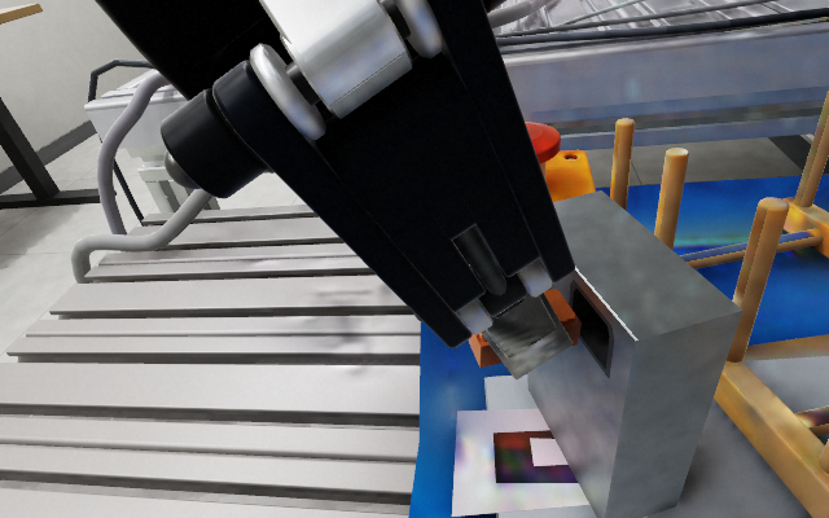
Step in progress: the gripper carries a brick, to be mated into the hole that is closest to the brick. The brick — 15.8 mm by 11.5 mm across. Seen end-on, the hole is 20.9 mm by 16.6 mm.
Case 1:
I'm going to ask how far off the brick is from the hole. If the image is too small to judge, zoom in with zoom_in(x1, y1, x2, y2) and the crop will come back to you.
zoom_in(400, 170, 620, 390)
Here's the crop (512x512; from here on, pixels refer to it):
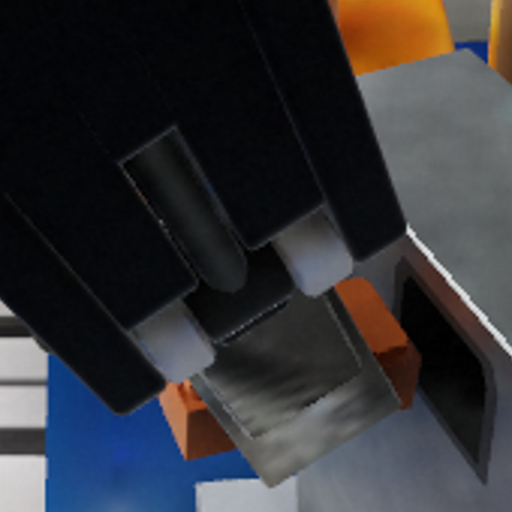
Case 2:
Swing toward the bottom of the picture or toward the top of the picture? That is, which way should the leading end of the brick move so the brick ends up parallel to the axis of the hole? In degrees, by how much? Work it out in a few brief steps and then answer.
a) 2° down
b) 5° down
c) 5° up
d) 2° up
Leading end at (391, 336)
30 mm back along its center line: (179, 384)
If it were straight, that would be at (179, 395)
The difference has a component of 10.3 px toward the top of the picture
At about 7.72 px/mm, that's 10.3 / 7.72 = 1.3 mm
Its tail end leans asin(1.3 / 30) = 2° that way, so its leading end points toward the bottom of the picture
=> d
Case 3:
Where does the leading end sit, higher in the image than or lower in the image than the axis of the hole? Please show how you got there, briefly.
Leading end at (391, 336), hole at (439, 363)
Gap along the axis ≈ 2.9 mm
Pushed straight in, it lands at (411, 330)
Its miss has a component of 39.4 px toward the top of the picture
Scale that way ≈ 7.72 px/mm
Offset = 39.4 / 7.72 = 5.1 mm
=> higher
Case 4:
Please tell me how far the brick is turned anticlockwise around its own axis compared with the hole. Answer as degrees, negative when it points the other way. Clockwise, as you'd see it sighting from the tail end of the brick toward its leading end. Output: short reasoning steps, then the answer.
Across its leading end, its midline runs from (364, 297) to (419, 378)
Matched to the hole, that would run from (364, 300) to (420, 375)
So it's rolled about 3° clockwise
=> -3
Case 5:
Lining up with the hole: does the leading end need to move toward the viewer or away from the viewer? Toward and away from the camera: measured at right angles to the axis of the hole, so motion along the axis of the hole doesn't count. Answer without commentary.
toward
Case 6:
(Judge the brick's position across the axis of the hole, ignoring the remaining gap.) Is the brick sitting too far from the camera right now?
Yes
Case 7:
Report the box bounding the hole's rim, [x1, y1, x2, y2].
[398, 267, 489, 465]
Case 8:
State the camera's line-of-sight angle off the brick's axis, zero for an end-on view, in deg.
66°
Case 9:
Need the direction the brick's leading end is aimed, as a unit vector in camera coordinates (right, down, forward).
[0.97, -0.19, 0.14]
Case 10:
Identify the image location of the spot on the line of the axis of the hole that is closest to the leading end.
(418, 369)
